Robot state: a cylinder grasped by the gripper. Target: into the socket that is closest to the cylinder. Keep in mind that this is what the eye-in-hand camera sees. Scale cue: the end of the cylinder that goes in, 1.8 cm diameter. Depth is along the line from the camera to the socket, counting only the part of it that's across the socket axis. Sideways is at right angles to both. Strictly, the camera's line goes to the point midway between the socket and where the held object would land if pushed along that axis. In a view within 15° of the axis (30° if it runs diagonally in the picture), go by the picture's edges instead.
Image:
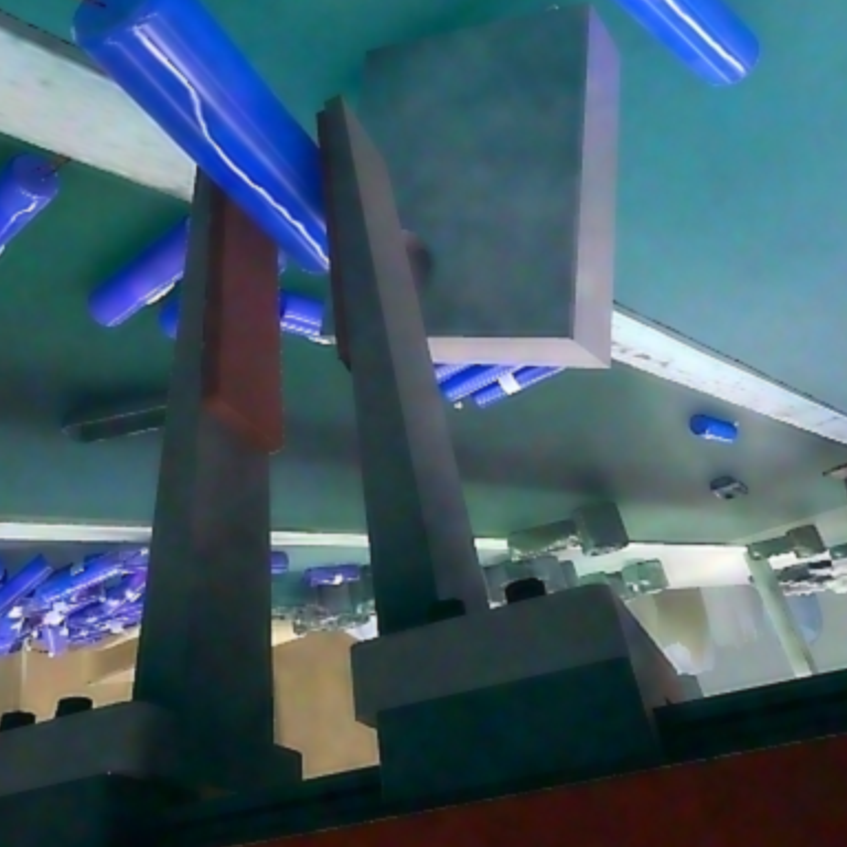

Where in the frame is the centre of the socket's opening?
(393, 270)

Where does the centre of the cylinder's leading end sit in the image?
(333, 237)

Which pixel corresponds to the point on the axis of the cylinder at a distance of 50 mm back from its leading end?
(185, 73)

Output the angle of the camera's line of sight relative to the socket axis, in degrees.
36°

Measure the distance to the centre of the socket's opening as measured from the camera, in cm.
18.6 cm

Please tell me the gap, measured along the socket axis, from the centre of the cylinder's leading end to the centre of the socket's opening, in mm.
26.7 mm

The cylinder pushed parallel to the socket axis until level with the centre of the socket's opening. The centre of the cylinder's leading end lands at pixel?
(398, 278)

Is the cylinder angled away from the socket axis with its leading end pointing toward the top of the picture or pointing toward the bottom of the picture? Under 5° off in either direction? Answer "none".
Down

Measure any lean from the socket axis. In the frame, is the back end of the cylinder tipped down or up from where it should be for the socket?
up

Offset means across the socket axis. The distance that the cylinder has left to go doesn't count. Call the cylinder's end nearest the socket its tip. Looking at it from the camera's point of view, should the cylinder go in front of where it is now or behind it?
behind

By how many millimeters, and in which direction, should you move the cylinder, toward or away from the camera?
2.4 mm away from the camera
